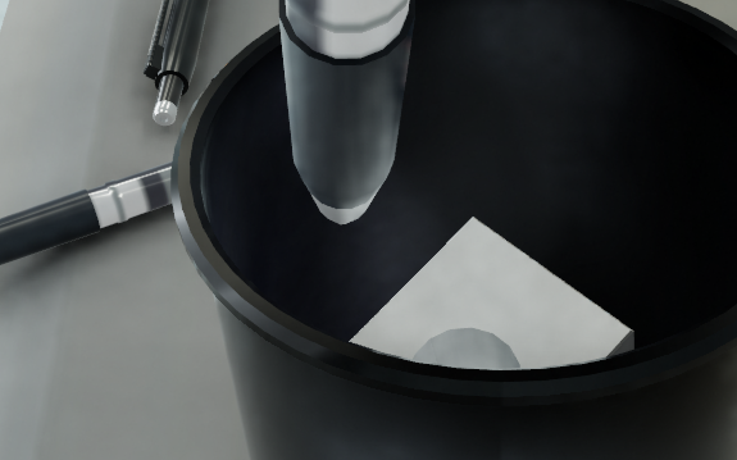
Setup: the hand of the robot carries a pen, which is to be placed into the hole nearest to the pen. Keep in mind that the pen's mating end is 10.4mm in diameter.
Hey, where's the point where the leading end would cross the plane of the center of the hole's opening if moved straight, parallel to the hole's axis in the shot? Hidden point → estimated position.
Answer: (396, 367)

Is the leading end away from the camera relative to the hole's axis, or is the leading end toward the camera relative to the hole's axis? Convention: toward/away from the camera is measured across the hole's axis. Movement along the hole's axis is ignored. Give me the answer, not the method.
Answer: Away

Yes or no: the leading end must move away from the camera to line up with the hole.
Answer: No

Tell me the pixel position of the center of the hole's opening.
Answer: (463, 379)

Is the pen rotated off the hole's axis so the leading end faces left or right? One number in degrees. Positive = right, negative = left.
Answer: -7

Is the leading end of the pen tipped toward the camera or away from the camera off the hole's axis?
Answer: Away

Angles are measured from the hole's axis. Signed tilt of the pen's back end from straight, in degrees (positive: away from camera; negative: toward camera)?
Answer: -16°

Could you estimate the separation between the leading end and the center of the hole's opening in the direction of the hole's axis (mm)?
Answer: 41.3 mm

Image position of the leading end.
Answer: (342, 214)

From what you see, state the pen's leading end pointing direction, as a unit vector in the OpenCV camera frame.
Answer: [0.00, 0.36, 0.93]

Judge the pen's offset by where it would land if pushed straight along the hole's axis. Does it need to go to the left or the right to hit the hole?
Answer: right
